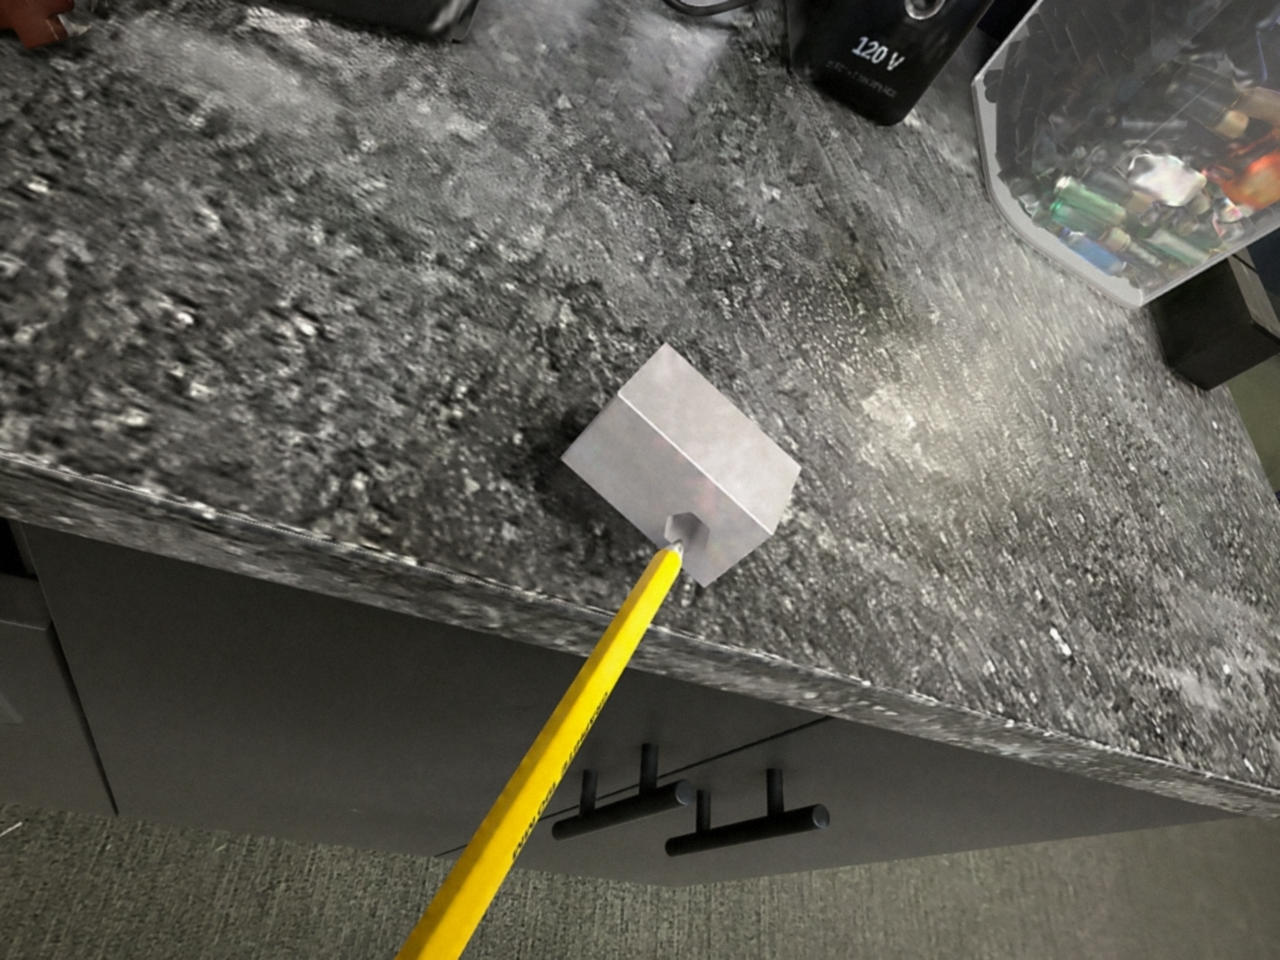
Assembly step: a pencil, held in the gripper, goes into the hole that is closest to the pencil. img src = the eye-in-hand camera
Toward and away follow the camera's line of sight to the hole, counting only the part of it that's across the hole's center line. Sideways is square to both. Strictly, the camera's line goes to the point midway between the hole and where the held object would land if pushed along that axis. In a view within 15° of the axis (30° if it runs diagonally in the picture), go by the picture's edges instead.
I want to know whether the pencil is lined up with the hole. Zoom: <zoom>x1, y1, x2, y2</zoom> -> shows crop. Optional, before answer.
<zoom>630, 490, 760, 620</zoom>
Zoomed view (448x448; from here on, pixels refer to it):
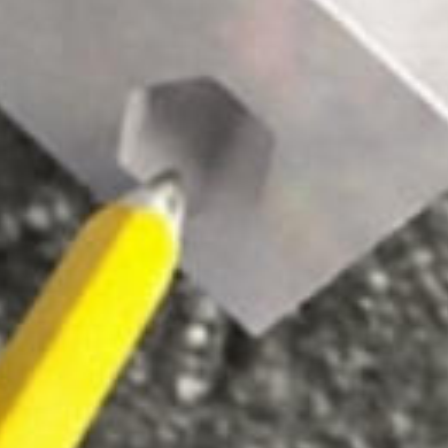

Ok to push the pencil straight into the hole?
Not yet. Tilt the pencil's tail end 5° away from the camera, pivoting on its leading end. Then push it straight in.
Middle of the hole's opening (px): (195, 147)
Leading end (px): (173, 177)
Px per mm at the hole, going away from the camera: 10.1
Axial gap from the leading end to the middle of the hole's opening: 2.1 mm
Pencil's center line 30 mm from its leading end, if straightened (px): (33, 417)
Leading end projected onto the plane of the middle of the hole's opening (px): (182, 162)
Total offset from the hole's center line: 2.0 mm
